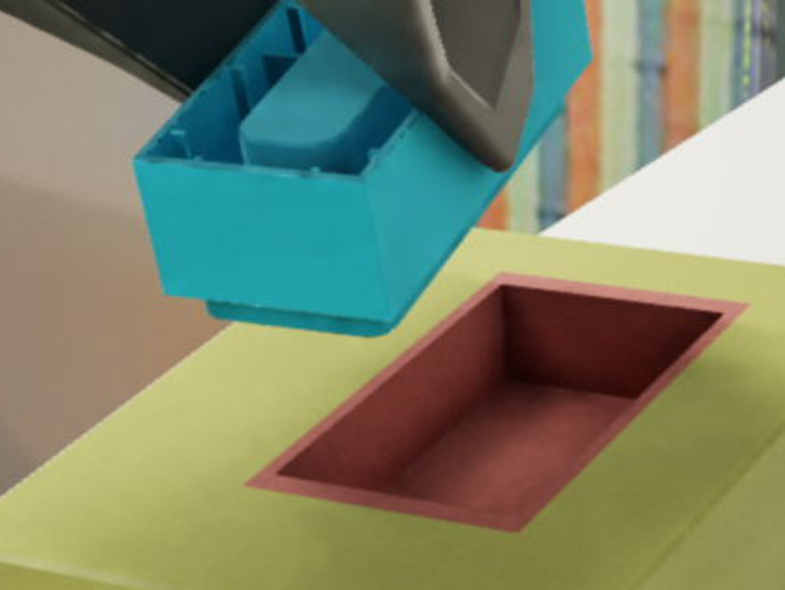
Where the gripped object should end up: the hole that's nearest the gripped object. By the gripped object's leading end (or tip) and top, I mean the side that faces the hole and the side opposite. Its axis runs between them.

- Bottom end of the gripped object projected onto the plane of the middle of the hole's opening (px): (402, 366)
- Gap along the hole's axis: 23 mm
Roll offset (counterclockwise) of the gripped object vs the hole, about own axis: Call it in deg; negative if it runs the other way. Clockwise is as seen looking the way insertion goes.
1
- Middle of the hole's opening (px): (508, 390)
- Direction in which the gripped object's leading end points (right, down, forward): [0.19, 0.83, 0.53]
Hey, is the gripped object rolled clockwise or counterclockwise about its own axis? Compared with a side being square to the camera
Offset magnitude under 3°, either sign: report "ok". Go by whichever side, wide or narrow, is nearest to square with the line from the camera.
Clockwise
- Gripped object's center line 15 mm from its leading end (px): (372, 104)
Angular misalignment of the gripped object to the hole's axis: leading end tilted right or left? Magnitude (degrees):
6° right
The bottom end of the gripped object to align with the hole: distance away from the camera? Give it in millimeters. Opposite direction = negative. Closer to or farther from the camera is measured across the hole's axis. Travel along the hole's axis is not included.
-10
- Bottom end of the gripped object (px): (391, 205)
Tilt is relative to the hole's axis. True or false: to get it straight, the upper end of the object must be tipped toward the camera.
False
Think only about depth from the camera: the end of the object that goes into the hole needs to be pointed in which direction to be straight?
Toward the camera
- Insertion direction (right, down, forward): [0.09, 0.92, 0.39]
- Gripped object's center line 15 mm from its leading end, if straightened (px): (384, 94)
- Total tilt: 12°
